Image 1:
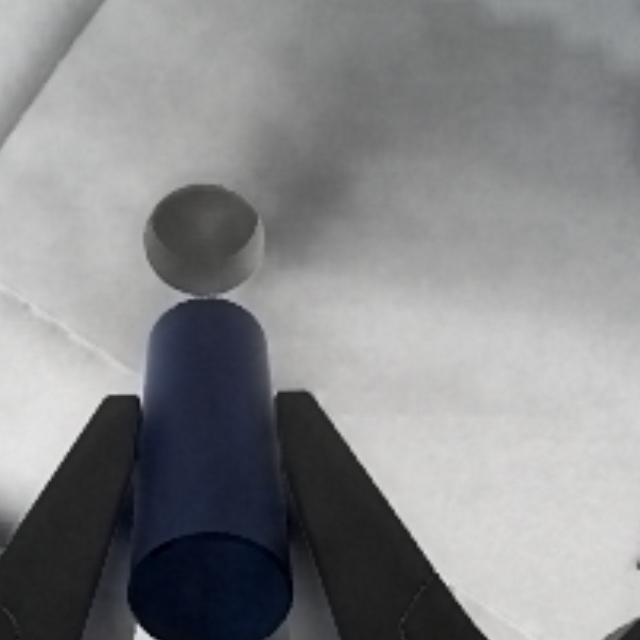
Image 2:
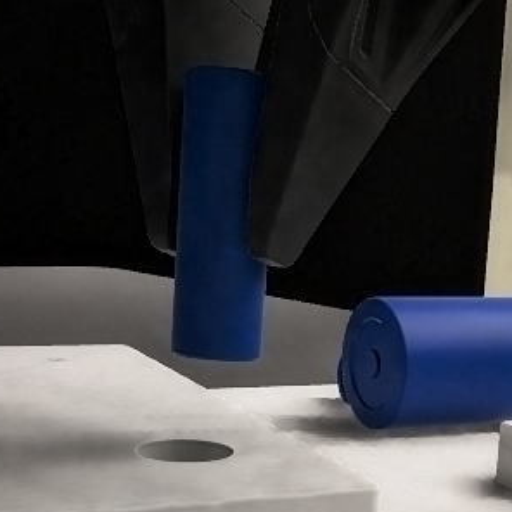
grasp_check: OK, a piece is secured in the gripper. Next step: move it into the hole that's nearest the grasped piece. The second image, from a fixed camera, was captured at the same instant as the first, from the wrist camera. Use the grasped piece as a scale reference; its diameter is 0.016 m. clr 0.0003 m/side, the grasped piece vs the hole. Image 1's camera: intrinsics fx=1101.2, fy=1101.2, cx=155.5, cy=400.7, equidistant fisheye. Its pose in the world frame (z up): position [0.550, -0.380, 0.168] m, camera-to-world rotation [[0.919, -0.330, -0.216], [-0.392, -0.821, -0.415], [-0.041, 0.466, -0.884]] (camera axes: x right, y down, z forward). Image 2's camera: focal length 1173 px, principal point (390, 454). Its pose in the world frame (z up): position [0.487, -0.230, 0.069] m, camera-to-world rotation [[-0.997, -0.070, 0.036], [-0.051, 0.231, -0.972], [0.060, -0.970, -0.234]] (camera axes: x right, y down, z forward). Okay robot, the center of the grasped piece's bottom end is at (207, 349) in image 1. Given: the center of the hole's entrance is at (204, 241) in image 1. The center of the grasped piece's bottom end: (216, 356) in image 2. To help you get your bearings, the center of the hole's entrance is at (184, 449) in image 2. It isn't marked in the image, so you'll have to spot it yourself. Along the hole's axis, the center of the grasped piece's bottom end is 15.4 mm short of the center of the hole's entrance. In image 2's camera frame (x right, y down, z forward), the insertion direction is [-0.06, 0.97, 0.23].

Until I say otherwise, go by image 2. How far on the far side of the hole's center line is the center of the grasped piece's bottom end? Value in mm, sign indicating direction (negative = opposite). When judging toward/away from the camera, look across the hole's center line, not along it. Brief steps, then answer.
Image 2: leading end at (216, 356), hole at (184, 449)
Image 1: leading end at (207, 349), hole at (204, 241)
Let g be the gap along the axis, d the offset away from image 2's camera, and s the offset to the right in image 2
s ≈ 5.1 mm
In image 2 it looks 16.9 mm out along the axis: 0.97 g + 0.24 d = 16.9
In image 1 it looks 14.4 mm out along the axis: 0.33 g + 0.78 d + 0.52 s = 14.4
Solving: g = 15.3 mm, d = 8.6 mm
Answer: +8.6
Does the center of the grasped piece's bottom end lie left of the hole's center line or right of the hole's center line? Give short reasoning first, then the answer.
Leading end at (216, 356), hole at (184, 449)
Gap along the axis ≈ 15.4 mm
Pushed straight in, it lands at (213, 439)
Its miss has a component of 29.0 px right
Scale that way ≈ 5.66 px/mm
Offset = 29.0 / 5.66 = 5.1 mm
Answer: right
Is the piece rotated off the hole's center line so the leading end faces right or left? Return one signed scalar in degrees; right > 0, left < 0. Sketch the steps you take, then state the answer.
Leading end at (216, 356)
30 mm back along its center line: (226, 186)
If it were straight, that would be at (220, 185)
The difference has a component of 6.0 px right
At about 5.79 px/mm, that's 6.0 / 5.79 = 1.0 mm
Its back end leans asin(1.0 / 30) = 2° that way, so its leading end points left
Answer: -2
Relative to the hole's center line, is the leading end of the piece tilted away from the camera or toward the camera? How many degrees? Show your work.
If it were straight, the piece would be seen about 81° from end-on
It's seen about 85° from end-on
Its back end leans 85 - 81 = 4° away from the camera, so its leading end points toward the camera
Answer: toward, 4°
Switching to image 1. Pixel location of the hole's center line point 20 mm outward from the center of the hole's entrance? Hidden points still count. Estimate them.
(204, 294)
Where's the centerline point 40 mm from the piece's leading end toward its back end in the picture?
(209, 540)
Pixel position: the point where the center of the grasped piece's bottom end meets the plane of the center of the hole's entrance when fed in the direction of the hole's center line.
(207, 304)
